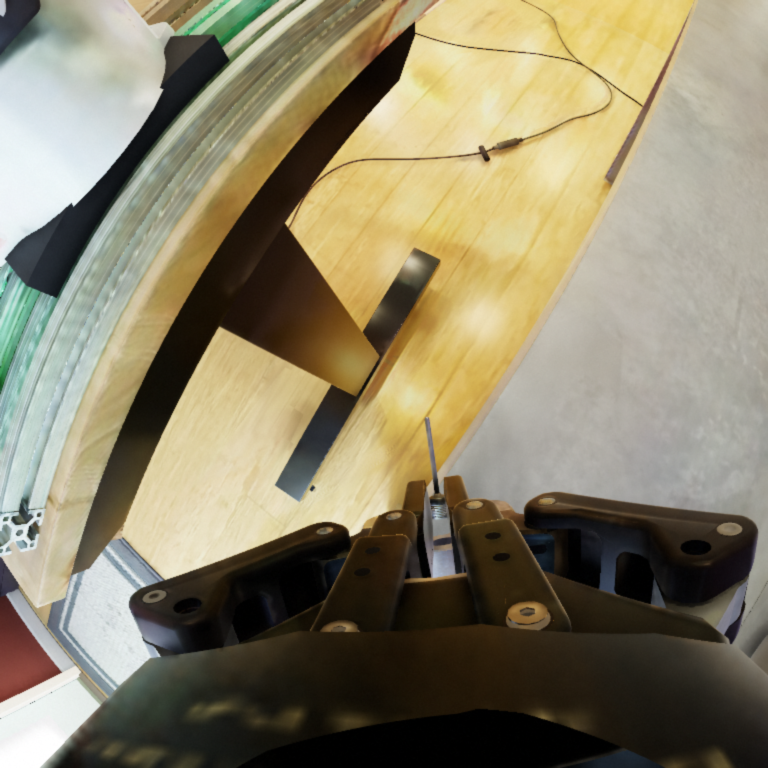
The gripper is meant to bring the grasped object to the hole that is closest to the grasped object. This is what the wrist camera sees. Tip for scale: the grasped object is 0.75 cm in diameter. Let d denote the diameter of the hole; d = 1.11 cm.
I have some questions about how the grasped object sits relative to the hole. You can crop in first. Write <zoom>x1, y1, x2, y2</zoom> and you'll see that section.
<zoom>390, 400, 550, 560</zoom>
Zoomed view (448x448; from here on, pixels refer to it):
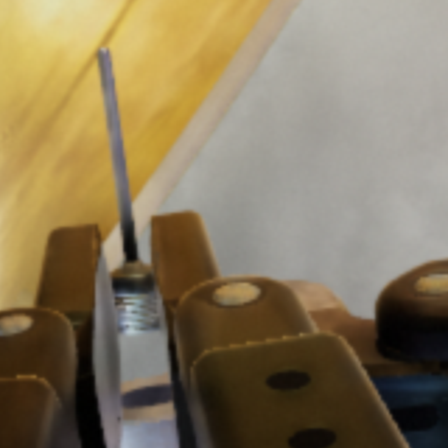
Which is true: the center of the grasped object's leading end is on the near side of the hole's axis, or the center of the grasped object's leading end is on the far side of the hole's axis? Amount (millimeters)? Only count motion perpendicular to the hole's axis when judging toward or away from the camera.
5.4 mm to the near side
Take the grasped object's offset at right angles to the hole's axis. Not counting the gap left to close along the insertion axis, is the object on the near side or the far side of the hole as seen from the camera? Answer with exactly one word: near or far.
near
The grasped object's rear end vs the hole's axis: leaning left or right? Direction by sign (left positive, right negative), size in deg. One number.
-2
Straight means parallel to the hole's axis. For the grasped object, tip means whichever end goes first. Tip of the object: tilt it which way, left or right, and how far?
2° to the right
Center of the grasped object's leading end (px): [140, 328]
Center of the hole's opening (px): [151, 395]
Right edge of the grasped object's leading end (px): [168, 324]
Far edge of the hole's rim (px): [149, 386]
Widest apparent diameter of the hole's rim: 79 px
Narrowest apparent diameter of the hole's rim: 20 px
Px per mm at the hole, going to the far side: 1.8
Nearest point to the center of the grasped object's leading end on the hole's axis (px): [139, 320]
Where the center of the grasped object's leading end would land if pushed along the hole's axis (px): [152, 405]
